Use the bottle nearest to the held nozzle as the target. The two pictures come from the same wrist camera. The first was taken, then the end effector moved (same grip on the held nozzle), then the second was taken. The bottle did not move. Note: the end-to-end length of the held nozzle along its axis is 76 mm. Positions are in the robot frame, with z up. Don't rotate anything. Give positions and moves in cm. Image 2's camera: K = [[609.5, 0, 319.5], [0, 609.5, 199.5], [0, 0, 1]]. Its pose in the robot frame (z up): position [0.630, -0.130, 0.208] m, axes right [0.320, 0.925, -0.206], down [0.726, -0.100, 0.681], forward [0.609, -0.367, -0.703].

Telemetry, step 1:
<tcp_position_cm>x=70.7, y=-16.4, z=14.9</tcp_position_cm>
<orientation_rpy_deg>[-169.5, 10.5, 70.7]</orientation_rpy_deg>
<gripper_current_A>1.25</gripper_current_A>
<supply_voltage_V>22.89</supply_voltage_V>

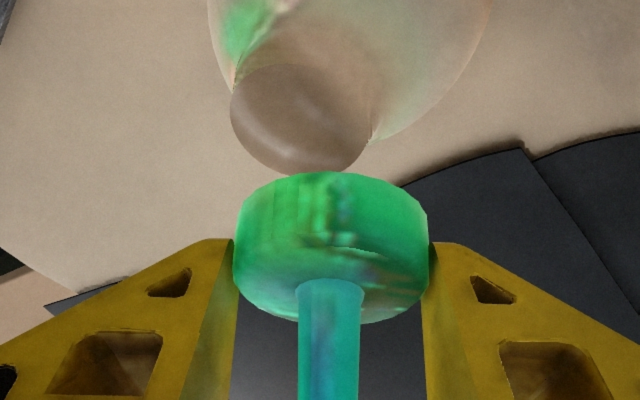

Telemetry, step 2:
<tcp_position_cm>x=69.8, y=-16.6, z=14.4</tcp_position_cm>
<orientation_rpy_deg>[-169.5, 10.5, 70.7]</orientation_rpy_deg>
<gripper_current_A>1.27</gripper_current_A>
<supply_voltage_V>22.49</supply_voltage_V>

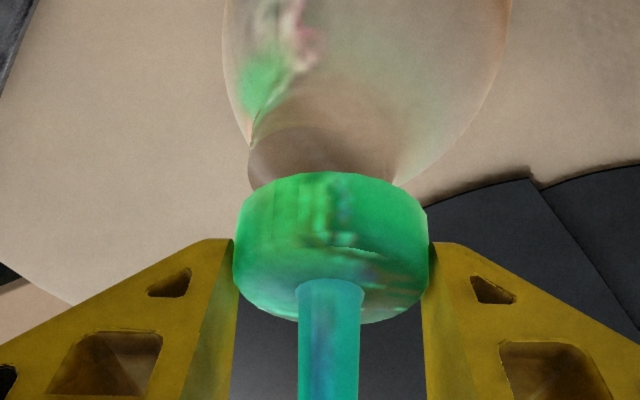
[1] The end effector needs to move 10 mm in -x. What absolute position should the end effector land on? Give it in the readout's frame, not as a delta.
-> x=68.8, y=-16.6, z=14.4
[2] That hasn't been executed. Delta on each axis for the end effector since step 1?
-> x=-0.9, y=-0.2, z=-0.5
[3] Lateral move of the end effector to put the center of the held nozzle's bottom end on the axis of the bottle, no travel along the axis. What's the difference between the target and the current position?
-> x=-0.5, y=-0.3, z=0.0
